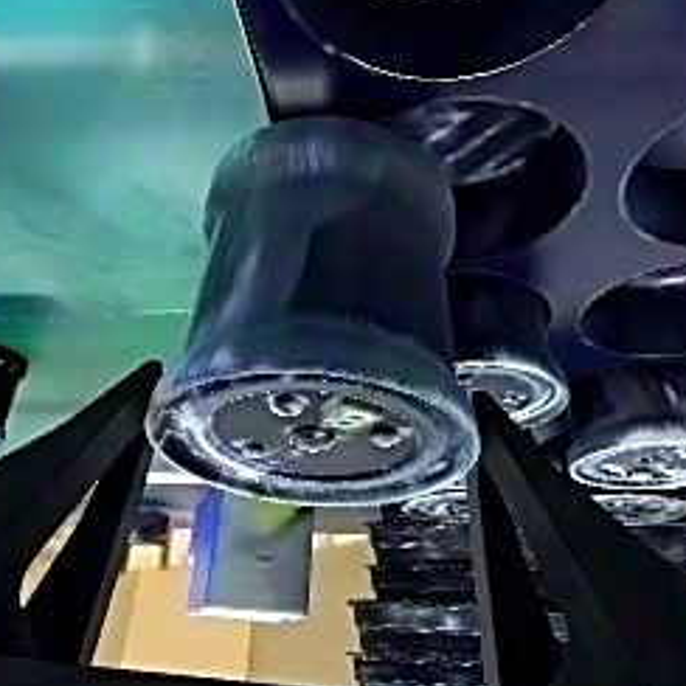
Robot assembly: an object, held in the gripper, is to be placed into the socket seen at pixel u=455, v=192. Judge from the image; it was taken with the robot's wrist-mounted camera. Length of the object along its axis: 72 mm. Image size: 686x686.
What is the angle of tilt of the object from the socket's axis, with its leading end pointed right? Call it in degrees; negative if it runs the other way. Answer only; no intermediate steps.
0

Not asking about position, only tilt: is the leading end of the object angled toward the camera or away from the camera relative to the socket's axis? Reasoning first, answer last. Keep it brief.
Leading end at (330, 212)
50 mm back along its center line: (318, 362)
If it were straight, that would be at (320, 371)
The difference has a component of 8.4 px toward the camera
At about 1.8 px/mm, that's 8.4 / 1.8 = 4.7 mm
Its back end leans asin(4.7 / 50) = 5° that way, so its leading end points away from the camera
Final answer: away

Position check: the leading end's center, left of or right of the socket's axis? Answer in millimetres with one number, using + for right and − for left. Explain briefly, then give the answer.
Leading end at (330, 212), socket at (455, 192)
Gap along the axis ≈ 8.3 mm
Pushed straight in, it lands at (331, 190)
Its miss has a component of 123.8 px left
Scale that way ≈ 3.39 px/mm
Offset = 123.8 / 3.39 = 36.5 mm
Final answer: -36.5

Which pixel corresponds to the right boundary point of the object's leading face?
(453, 209)

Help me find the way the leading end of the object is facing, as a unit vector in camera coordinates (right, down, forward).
[0.06, -0.77, 0.64]

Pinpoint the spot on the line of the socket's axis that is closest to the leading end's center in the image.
(457, 214)
